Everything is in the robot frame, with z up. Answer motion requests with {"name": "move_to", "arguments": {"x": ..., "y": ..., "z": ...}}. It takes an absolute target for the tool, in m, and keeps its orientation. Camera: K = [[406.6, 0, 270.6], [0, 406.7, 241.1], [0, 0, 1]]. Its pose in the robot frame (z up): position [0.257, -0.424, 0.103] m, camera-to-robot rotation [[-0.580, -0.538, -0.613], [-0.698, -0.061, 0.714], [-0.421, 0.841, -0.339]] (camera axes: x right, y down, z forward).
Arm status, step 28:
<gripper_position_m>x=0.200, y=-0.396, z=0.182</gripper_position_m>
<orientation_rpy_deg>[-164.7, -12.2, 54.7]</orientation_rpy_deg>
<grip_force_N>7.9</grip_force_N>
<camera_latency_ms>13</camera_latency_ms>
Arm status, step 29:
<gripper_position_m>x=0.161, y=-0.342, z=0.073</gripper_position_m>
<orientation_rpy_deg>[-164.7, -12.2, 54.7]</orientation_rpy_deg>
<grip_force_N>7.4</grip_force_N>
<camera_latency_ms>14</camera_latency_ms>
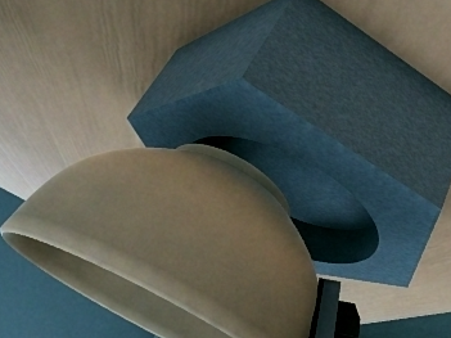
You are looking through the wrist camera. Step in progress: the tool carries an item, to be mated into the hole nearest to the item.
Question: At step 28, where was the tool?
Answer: x=0.200, y=-0.396, z=0.182

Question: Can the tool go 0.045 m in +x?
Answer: {"name": "move_to", "arguments": {"x": 0.206, "y": -0.342, "z": 0.073}}

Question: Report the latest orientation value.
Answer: [-164.7, -12.2, 54.7]

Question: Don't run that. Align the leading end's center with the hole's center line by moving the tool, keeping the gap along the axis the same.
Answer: {"name": "move_to", "arguments": {"x": 0.142, "y": -0.348, "z": 0.073}}
